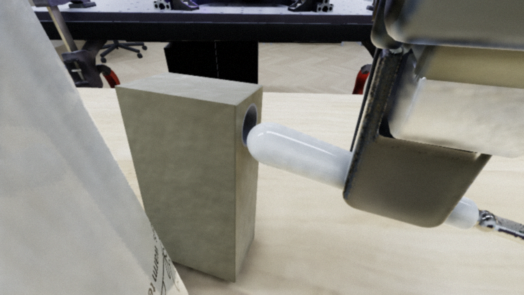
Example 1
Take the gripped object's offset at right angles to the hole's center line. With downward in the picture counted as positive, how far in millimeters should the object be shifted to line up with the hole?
-3 mm
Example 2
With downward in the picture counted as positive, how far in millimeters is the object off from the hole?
+3 mm
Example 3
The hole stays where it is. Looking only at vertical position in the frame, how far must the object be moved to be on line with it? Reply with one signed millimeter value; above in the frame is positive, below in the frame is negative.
+3 mm
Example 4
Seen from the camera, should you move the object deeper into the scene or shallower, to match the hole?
Deeper
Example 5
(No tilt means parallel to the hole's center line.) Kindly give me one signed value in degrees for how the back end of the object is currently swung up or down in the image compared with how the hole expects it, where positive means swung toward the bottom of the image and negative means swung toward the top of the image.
+9°
